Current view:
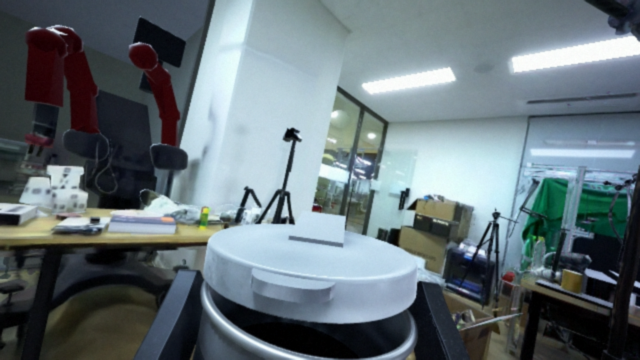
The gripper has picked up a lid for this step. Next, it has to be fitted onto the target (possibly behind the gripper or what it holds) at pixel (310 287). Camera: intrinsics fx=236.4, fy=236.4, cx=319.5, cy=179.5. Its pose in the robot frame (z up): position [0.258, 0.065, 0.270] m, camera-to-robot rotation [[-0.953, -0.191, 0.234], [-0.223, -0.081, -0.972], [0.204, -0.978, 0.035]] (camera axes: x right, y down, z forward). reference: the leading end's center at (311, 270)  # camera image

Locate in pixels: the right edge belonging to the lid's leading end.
(409, 283)
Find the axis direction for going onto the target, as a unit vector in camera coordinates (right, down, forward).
[-0.20, 0.98, -0.03]
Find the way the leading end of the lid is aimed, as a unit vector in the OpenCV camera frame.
[-0.12, 0.99, -0.04]
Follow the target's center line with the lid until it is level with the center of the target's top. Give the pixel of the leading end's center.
(308, 280)
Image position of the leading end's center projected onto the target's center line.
(313, 276)
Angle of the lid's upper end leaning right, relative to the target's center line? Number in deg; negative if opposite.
-5
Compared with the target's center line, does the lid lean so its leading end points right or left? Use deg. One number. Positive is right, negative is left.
5
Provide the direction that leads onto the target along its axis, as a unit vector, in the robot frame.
[0.00, 0.00, -1.00]
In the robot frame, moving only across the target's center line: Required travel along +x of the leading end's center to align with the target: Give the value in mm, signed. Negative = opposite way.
-2.7
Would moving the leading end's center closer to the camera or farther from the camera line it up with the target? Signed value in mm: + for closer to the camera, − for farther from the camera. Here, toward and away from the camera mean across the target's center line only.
7.1
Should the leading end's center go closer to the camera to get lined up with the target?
yes
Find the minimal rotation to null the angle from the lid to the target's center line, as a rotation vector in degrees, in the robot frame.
[1, -5, 0]
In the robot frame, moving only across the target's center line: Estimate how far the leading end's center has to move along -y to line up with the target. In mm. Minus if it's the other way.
-6.7
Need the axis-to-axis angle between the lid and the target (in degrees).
5
